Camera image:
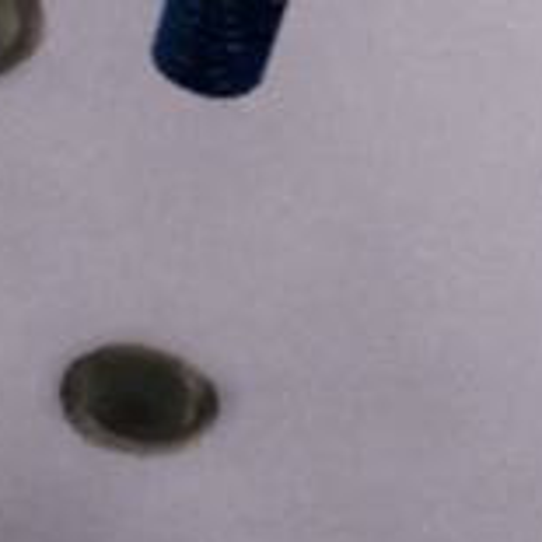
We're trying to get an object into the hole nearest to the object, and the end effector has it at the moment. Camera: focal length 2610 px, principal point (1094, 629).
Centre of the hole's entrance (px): (139, 398)
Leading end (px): (207, 62)
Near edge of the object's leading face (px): (200, 97)
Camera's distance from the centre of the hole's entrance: 23.7 cm
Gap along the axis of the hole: 37 mm
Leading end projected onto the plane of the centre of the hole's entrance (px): (144, 383)
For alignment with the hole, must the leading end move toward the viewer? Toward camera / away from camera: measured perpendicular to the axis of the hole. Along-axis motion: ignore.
Yes
